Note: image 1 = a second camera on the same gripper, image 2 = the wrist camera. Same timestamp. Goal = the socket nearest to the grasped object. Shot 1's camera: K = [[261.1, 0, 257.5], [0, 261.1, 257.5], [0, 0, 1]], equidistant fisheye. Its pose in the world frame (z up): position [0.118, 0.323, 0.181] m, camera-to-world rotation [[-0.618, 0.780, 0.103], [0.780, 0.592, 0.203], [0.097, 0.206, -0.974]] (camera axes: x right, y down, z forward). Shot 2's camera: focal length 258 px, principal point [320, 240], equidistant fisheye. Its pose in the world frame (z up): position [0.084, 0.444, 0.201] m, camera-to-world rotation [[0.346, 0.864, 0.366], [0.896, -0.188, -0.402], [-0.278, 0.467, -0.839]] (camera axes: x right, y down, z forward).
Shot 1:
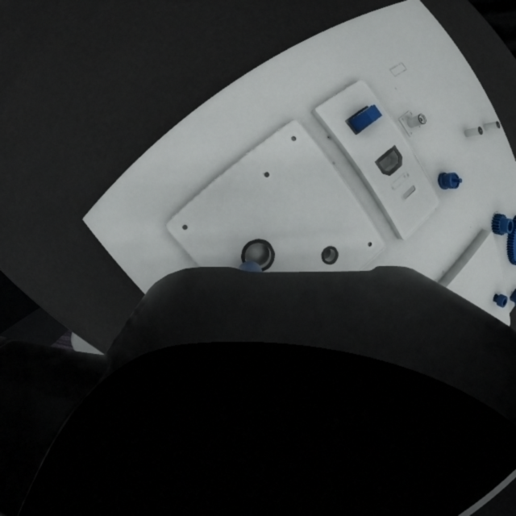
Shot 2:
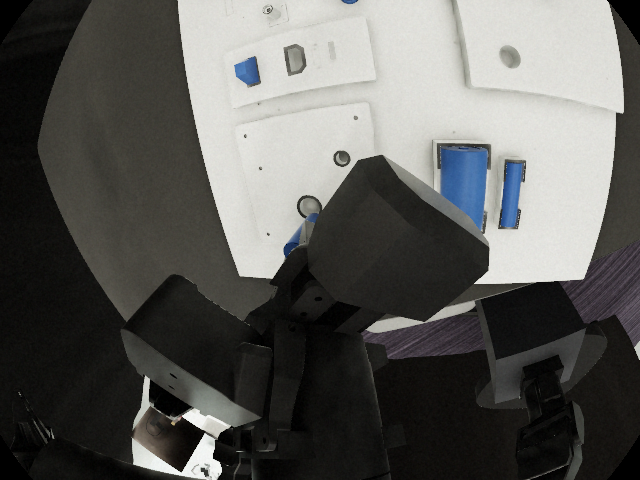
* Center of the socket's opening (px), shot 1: [258, 256]
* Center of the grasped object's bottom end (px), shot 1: [249, 273]
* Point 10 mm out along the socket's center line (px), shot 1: [259, 259]
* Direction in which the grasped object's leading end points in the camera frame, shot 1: [-0.09, -0.21, 0.97]
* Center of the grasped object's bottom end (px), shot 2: [315, 221]
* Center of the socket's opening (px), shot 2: [309, 207]
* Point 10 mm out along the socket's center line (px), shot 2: [305, 212]
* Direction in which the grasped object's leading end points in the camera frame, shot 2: [0.27, -0.47, 0.84]
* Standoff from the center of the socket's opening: 3 mm
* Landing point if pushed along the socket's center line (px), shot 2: [316, 220]
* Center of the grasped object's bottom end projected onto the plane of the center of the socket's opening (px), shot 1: [249, 271]
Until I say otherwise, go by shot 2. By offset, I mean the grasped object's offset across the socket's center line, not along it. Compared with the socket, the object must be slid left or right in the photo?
Left
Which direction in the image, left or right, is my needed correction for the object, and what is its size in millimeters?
Left, 6 mm
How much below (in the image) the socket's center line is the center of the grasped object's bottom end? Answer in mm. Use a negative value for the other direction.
10
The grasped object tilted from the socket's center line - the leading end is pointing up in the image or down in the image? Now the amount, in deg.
0°
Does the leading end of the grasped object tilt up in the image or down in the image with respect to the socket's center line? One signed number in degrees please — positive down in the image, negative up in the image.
0
